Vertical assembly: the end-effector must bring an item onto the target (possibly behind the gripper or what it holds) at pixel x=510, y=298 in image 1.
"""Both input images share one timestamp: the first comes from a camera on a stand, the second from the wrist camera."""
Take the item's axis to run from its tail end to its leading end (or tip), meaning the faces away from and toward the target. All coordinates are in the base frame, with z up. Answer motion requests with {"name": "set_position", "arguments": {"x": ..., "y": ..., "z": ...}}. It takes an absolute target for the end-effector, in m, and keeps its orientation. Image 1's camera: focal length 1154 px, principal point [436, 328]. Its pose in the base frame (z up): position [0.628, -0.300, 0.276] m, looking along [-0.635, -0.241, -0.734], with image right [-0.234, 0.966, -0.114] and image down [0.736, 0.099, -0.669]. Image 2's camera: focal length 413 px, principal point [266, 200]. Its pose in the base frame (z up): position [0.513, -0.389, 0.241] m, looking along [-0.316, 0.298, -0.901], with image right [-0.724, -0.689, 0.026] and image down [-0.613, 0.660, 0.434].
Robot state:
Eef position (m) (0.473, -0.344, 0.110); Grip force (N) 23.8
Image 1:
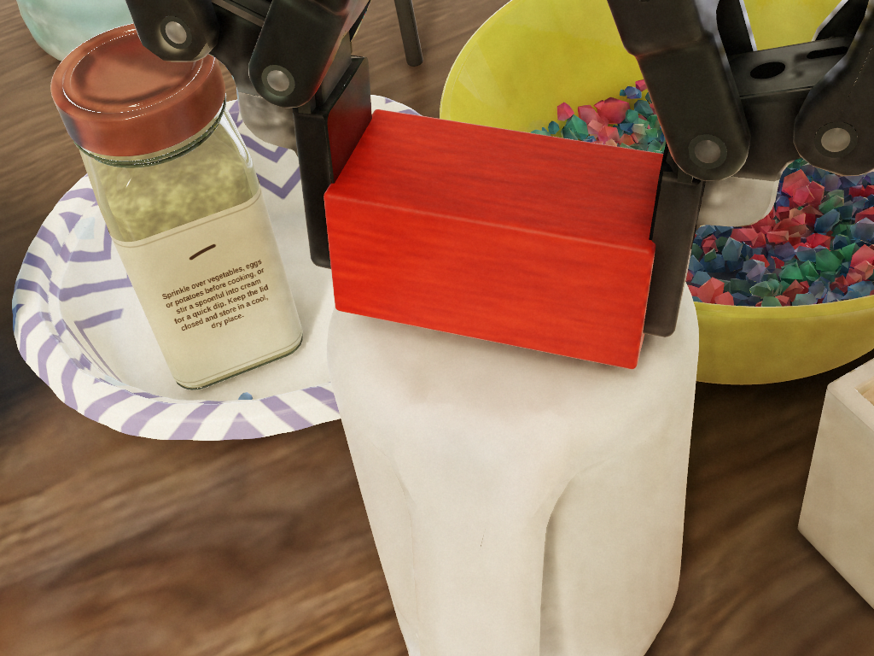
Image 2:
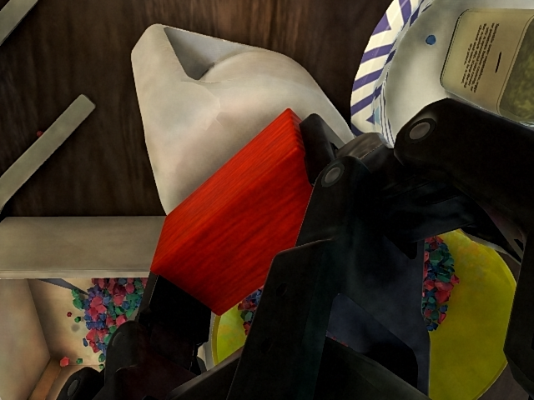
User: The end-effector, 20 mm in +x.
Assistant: {"name": "set_position", "arguments": {"x": 0.493, "y": -0.344, "z": 0.110}}
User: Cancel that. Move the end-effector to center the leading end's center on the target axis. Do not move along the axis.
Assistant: {"name": "set_position", "arguments": {"x": 0.470, "y": -0.343, "z": 0.110}}
